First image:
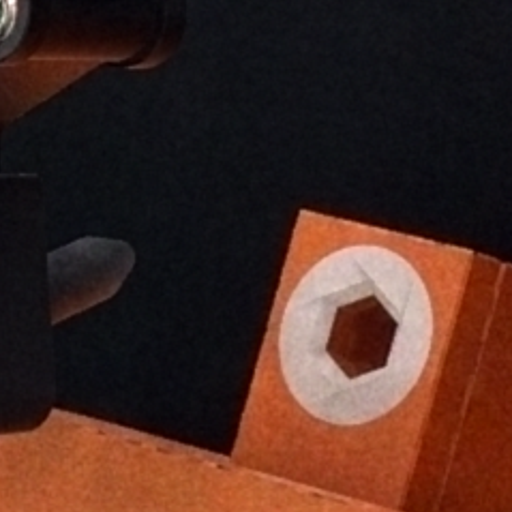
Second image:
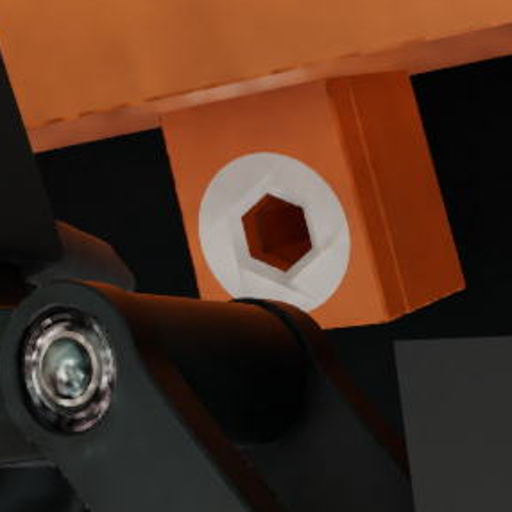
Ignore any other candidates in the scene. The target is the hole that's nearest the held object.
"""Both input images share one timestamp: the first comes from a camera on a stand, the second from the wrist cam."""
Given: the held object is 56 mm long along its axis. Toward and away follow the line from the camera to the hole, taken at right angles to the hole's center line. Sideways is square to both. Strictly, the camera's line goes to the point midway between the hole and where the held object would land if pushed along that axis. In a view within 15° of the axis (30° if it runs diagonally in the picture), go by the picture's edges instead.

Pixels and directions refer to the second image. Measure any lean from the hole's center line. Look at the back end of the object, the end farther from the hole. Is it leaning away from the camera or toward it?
Away
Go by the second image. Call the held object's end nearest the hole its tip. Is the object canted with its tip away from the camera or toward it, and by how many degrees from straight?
Tip toward the camera, 3°
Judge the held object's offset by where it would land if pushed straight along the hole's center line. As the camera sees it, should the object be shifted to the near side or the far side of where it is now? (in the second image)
the far side
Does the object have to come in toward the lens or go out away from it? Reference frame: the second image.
out
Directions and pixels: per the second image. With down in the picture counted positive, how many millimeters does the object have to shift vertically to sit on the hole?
-1 mm
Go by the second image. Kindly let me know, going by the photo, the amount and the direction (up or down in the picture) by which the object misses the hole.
Down, 1 mm
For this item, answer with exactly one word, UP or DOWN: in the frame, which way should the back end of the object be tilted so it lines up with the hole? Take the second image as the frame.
DOWN
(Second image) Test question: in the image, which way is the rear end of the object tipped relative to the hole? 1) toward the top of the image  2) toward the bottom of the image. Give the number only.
1
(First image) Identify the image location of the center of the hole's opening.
(355, 334)
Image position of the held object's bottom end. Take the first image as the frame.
(124, 254)
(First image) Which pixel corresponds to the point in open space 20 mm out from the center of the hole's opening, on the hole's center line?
(217, 291)
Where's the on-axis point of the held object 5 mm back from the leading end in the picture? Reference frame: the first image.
(87, 271)
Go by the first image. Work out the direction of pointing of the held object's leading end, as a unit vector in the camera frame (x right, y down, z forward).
[0.59, -0.31, 0.74]
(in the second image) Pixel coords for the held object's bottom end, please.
(125, 287)
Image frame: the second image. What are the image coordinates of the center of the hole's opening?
(271, 234)
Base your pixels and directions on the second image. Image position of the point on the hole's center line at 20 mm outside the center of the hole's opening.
(169, 262)
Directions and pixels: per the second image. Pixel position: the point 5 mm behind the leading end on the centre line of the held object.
(83, 268)
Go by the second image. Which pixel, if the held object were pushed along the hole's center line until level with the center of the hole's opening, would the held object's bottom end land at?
(290, 239)
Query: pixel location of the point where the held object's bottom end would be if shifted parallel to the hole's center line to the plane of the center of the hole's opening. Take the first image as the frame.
(340, 322)
